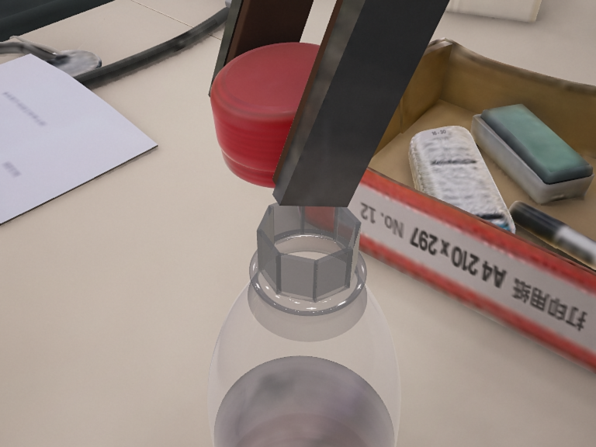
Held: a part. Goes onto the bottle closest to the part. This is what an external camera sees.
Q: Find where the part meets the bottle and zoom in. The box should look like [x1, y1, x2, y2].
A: [190, 20, 530, 360]
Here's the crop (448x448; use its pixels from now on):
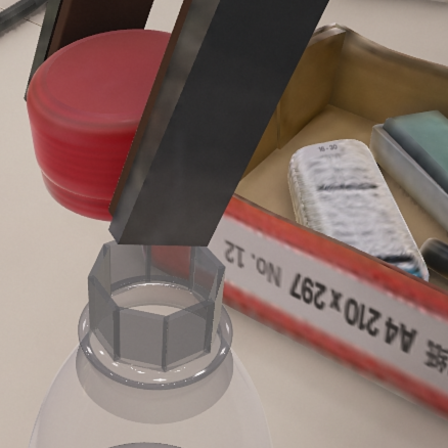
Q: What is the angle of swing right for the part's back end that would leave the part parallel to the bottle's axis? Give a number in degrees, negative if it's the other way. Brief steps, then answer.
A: Leading end at x=133, y=163
10 mm back along its center line: x=127, y=114
If it were straight, that would be at x=134, y=113
The difference has a component of 6.3 px left
At about 6.08 px/mm, that's 6.3 / 6.08 = 1.0 mm
Its back end leans asin(1.0 / 10) = 6° that way, so its leading end points right
Answer: +6
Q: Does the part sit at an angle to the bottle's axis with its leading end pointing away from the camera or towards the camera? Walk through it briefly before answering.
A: If it were straight, the part would be seen about 55° from end-on
It's seen about 53° from end-on
Its back end leans 55 - 53 = 2° towards the camera, so its leading end points away from the camera
Answer: away
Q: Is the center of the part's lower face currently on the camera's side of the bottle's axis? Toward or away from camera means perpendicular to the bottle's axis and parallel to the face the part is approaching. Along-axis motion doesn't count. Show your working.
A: Leading end at x=133, y=163, bottle at x=157, y=272
Gap along the axis ≈ 26.7 mm
Pushed straight on, it lands at x=133, y=277
Its miss has a component of 5.5 px towards the camera
Scale that way ≈ 3.48 px/mm
Offset = 5.5 / 3.48 = 1.6 mm
Answer: yes
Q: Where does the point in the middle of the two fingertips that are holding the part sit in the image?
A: x=110, y=161
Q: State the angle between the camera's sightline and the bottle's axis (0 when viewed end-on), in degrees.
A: 48 degrees
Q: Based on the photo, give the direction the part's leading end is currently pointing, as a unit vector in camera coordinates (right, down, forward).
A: [0.09, 0.72, 0.69]
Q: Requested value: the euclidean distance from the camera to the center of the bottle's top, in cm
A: 16.6 cm
